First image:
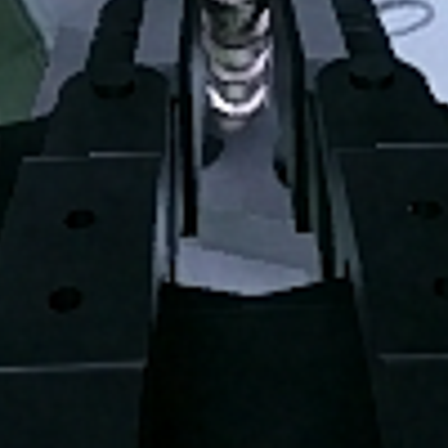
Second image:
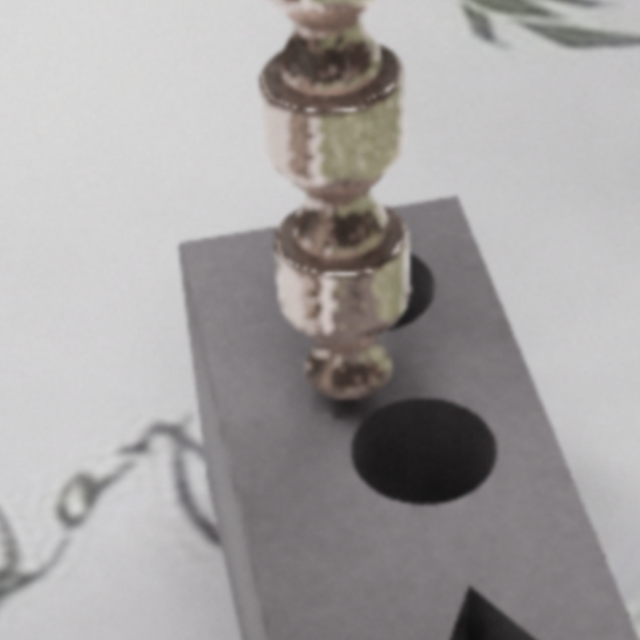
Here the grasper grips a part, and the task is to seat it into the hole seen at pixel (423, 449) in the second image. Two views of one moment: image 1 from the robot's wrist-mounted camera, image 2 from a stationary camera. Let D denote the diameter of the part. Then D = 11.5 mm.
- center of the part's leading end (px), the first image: (237, 113)
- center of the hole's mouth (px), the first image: (192, 136)
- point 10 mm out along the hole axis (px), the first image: (186, 119)
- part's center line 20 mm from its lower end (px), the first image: (236, 76)
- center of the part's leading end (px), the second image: (349, 373)
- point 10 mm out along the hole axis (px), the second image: (424, 371)
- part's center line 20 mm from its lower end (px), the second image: (338, 192)
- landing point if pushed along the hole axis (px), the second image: (349, 396)
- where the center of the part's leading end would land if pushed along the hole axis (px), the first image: (238, 119)
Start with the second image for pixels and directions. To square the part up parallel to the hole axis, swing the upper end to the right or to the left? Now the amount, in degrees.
1 degree right
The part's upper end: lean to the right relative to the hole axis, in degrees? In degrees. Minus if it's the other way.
-1
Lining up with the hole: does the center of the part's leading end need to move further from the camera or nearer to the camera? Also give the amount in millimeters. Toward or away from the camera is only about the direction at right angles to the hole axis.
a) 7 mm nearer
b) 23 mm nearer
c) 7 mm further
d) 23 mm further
a
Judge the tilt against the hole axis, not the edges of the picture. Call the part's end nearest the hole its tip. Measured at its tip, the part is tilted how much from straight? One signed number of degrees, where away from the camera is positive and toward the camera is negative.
-4°
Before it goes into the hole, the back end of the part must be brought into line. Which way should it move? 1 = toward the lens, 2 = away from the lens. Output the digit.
1
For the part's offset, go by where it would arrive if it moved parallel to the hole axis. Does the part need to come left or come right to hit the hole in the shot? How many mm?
Right, 7 mm
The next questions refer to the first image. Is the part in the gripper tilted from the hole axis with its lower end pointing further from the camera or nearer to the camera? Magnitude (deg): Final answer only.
2 degrees further
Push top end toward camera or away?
away
